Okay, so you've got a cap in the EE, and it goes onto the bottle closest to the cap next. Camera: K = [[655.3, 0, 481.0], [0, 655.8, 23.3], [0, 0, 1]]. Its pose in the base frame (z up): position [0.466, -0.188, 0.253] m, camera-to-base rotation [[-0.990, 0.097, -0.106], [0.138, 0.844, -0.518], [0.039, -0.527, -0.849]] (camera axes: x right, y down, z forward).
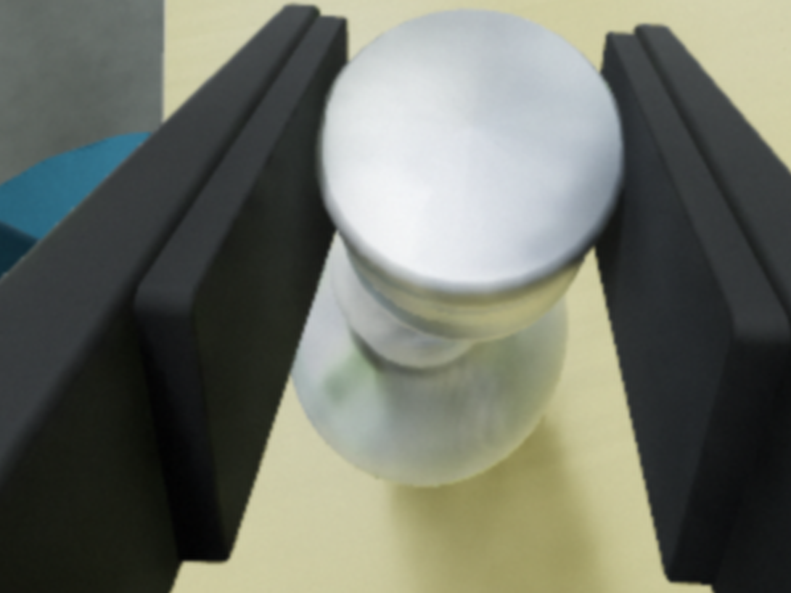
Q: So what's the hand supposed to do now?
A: Tilt the cap's tail end 3 degrees down in the image, pivoting on its lower end. Shift the cap 7.0 mm left and 0.6 mm up in the image. Then push it straight on.

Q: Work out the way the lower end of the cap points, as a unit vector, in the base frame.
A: [0.01, 0.06, -1.00]

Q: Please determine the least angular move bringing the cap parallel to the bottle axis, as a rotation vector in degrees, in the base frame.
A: [-3, 1, 0]

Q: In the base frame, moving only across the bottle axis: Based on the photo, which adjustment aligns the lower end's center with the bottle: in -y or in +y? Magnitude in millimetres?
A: 1.5 mm -y

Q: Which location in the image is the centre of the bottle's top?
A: (418, 257)

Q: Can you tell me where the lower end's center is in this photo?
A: (466, 211)

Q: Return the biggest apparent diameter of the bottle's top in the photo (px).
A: 185

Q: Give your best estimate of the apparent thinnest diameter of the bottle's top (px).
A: 173

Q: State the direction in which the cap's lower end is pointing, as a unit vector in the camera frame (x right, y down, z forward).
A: [-0.04, 0.58, 0.82]

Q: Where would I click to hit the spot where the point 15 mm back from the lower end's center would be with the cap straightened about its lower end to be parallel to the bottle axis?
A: (469, 168)

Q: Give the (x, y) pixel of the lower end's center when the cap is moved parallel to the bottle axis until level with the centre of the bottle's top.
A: (463, 262)

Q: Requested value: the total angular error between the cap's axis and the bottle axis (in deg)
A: 3
